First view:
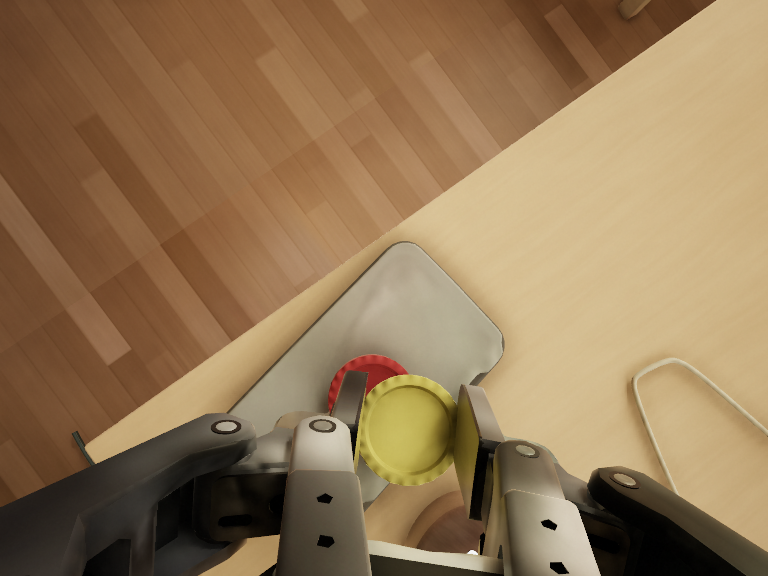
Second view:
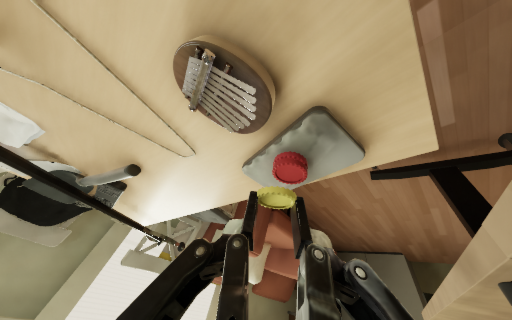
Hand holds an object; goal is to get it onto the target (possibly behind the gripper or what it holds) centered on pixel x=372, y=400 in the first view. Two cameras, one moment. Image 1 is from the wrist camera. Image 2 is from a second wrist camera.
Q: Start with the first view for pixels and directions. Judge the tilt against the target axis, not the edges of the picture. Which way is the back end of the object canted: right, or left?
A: It's canted left.

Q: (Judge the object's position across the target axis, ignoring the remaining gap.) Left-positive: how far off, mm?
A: -8.9 mm

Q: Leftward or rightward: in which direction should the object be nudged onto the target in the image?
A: Leftward

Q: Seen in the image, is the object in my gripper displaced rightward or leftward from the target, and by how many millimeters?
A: Rightward, 8.9 mm

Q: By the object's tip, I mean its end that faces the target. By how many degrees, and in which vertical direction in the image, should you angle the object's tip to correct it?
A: 6° up

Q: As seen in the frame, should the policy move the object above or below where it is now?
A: Above

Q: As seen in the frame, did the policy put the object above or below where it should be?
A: Below
